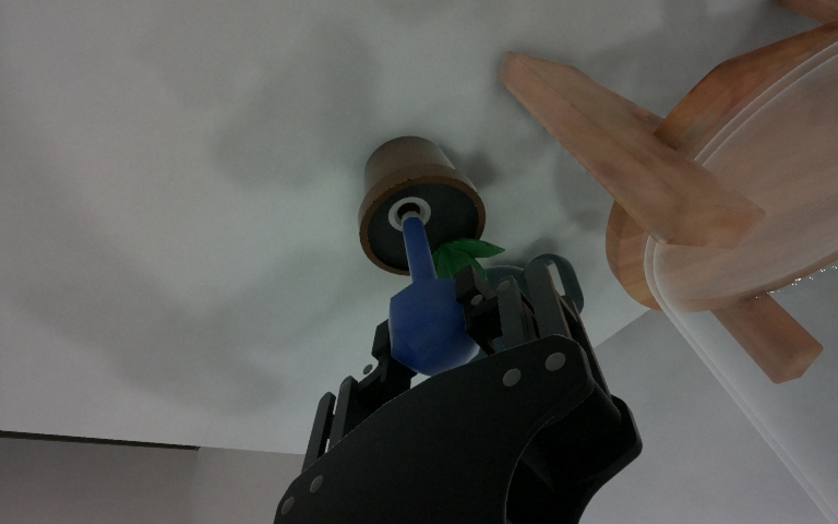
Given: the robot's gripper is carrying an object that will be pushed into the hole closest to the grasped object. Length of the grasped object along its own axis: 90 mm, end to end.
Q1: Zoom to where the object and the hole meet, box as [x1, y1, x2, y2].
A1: [350, 160, 460, 270]
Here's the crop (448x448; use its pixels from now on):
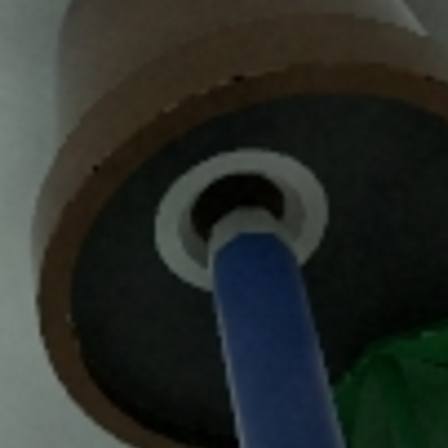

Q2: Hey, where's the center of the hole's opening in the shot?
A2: (241, 223)

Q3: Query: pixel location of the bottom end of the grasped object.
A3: (246, 237)

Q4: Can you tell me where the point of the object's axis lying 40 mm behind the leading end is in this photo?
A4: (290, 440)

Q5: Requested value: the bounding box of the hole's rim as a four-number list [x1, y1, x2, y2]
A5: [183, 174, 299, 270]

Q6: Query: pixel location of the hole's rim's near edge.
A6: (228, 176)

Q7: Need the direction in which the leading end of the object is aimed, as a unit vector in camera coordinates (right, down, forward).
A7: [-0.13, -0.62, 0.78]

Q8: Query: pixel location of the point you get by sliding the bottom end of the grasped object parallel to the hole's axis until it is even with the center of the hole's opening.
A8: (242, 222)

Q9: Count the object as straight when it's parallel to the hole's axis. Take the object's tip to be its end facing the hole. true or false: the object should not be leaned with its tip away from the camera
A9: true

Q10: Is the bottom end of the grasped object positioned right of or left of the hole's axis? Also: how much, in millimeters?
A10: right, 0.1 mm
